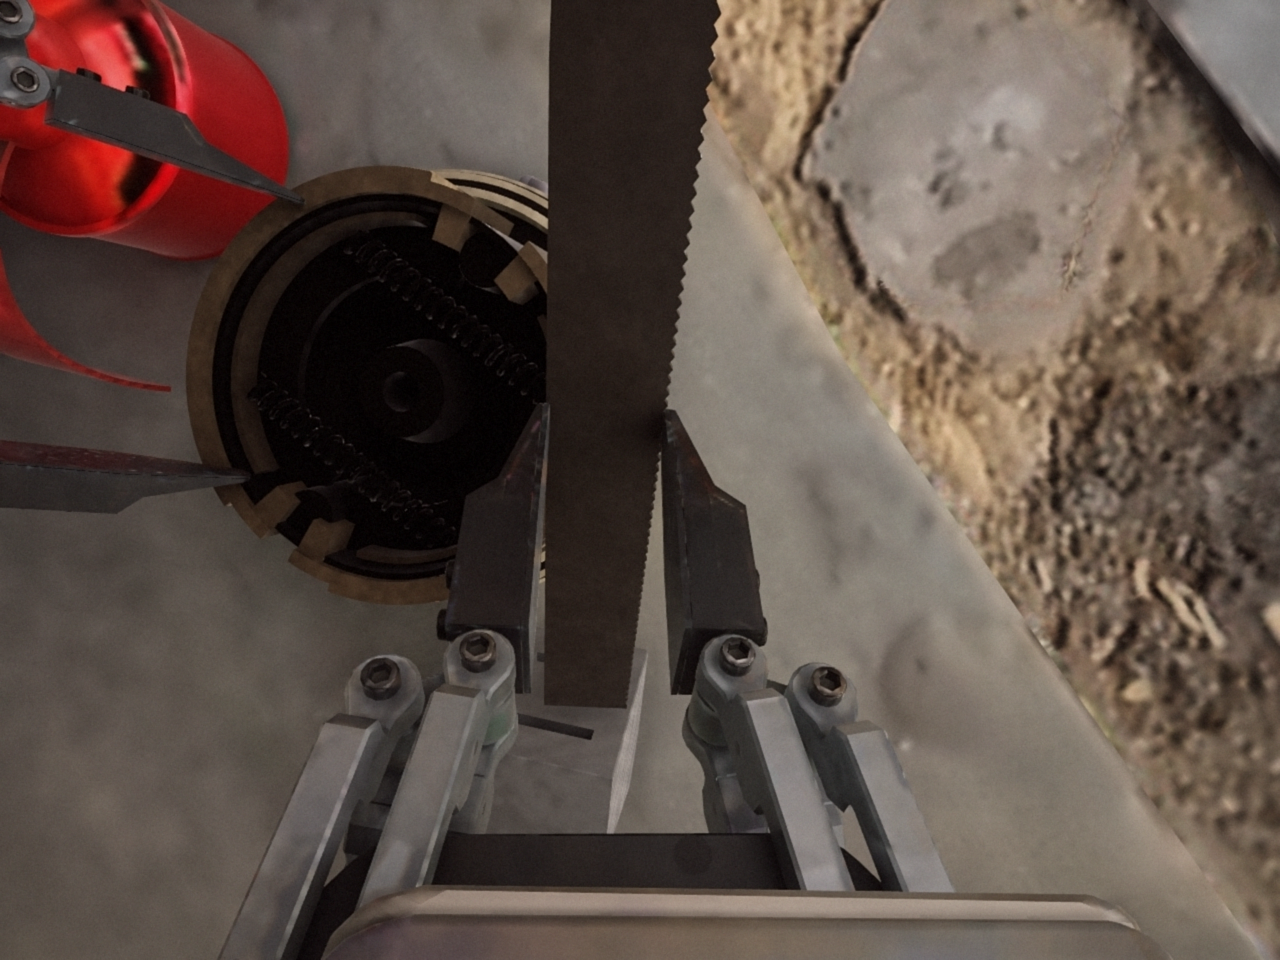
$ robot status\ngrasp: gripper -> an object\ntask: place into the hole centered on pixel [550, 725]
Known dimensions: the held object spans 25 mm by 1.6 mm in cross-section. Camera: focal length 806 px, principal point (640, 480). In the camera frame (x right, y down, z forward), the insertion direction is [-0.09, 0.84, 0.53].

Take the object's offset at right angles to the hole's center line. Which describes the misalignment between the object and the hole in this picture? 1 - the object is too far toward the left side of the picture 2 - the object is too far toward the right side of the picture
2
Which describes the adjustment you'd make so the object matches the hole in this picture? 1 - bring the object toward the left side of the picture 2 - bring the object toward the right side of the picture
1
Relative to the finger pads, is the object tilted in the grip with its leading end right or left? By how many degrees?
0°
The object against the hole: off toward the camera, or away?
toward the camera
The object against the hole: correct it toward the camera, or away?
away
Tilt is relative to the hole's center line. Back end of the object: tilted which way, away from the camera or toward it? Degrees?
Toward the camera, 10°
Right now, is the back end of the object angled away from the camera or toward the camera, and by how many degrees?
Toward the camera, 10 degrees
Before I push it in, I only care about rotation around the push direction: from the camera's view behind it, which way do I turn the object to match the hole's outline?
Clockwise
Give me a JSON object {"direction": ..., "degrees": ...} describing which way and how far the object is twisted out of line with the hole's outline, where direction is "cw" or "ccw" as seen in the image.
{"direction": "ccw", "degrees": 13}
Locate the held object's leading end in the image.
(585, 704)
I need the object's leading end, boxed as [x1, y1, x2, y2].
[543, 700, 626, 708]
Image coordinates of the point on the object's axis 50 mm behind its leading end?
(593, 601)
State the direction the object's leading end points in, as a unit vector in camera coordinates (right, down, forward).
[-0.09, 0.73, 0.68]
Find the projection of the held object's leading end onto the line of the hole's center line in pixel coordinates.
(551, 696)
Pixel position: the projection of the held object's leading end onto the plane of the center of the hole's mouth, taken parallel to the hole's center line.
(583, 734)
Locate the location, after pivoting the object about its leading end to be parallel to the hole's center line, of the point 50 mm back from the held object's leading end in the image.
(594, 576)
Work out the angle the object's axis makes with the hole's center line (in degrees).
10°
